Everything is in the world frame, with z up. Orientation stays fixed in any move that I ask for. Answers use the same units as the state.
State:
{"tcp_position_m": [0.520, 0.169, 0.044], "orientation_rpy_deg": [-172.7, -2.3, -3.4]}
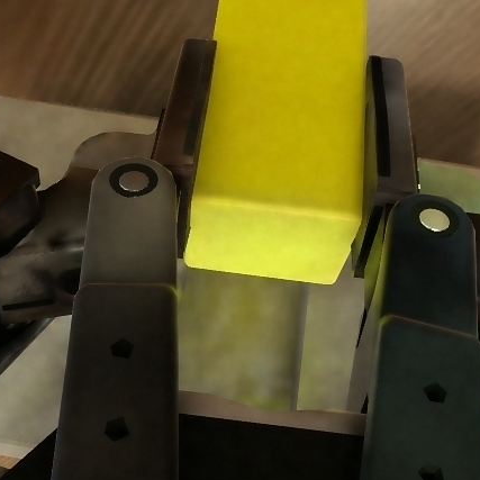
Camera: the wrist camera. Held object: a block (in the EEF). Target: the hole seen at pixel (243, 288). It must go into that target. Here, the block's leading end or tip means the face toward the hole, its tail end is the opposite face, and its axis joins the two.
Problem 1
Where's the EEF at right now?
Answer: [0.520, 0.169, 0.044]
